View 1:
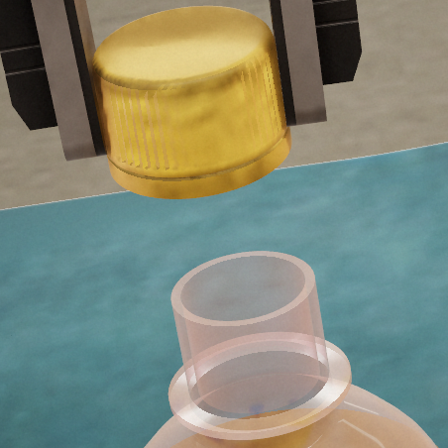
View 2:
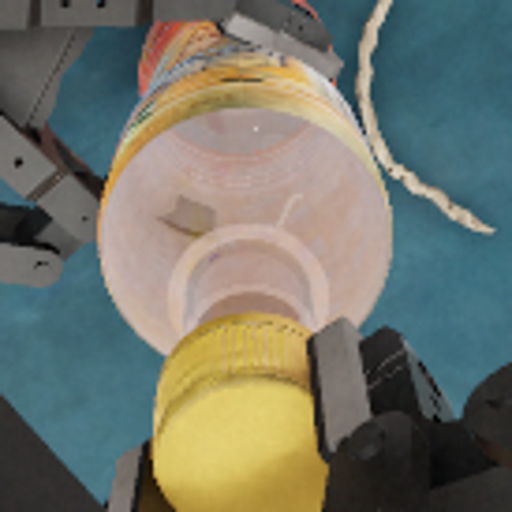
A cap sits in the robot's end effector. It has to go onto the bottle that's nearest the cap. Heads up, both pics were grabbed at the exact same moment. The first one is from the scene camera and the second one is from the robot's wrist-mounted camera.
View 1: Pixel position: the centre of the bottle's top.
(242, 287)
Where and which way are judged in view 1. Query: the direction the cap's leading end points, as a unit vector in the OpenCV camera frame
[0.14, 0.85, 0.51]
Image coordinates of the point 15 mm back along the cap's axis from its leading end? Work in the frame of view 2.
(251, 444)
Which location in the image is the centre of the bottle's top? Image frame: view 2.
(250, 345)
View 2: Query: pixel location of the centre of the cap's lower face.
(251, 397)
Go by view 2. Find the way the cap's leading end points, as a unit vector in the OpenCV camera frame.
[0.03, -0.41, 0.91]
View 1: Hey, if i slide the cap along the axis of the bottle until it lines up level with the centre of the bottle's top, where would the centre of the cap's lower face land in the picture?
(225, 303)
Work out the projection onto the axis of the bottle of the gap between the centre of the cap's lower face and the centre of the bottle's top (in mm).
29.2
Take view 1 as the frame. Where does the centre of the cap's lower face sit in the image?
(200, 152)
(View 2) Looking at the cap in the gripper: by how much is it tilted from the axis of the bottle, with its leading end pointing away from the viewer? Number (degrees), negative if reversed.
1
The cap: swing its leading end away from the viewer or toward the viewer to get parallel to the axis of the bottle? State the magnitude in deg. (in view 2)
1° toward
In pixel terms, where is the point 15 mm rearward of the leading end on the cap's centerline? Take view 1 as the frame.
(186, 71)
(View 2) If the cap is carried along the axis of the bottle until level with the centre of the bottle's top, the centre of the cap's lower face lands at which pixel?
(249, 318)
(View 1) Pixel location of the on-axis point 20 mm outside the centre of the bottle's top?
(226, 185)
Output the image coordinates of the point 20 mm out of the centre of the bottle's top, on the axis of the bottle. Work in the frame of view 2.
(251, 399)
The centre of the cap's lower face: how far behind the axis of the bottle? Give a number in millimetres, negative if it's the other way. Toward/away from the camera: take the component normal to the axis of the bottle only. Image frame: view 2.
-5.7
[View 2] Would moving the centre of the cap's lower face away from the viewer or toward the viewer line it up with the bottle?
Away
